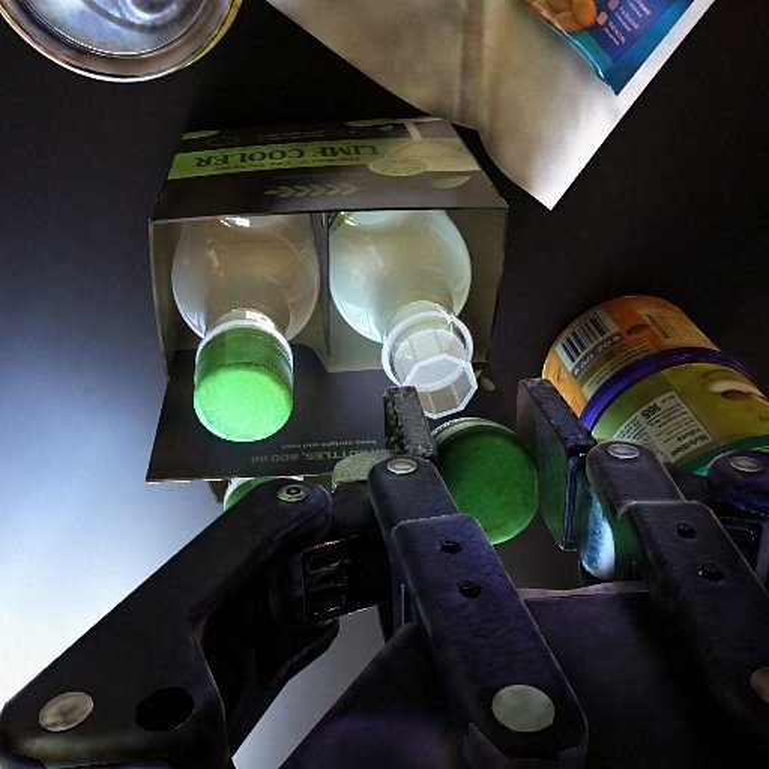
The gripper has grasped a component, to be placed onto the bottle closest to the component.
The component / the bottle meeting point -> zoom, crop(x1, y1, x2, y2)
crop(290, 320, 640, 670)
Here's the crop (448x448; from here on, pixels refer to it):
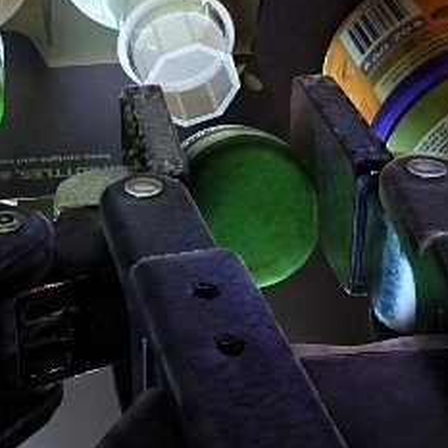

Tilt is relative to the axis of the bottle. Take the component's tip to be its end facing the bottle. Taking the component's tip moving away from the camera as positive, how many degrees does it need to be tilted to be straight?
-31.6°

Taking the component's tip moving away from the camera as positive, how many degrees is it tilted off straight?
31.6°

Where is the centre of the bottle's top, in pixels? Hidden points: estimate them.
(191, 85)

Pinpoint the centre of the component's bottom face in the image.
(229, 197)

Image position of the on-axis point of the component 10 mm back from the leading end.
(240, 205)

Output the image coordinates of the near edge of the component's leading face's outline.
(200, 131)

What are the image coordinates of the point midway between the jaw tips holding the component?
(227, 130)

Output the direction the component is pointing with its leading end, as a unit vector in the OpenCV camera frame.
[-0.07, -0.02, 1.00]

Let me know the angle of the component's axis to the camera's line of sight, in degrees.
12.7

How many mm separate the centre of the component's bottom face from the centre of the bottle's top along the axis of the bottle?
36.4 mm

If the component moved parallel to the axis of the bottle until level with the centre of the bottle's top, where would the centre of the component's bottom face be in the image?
(190, 84)
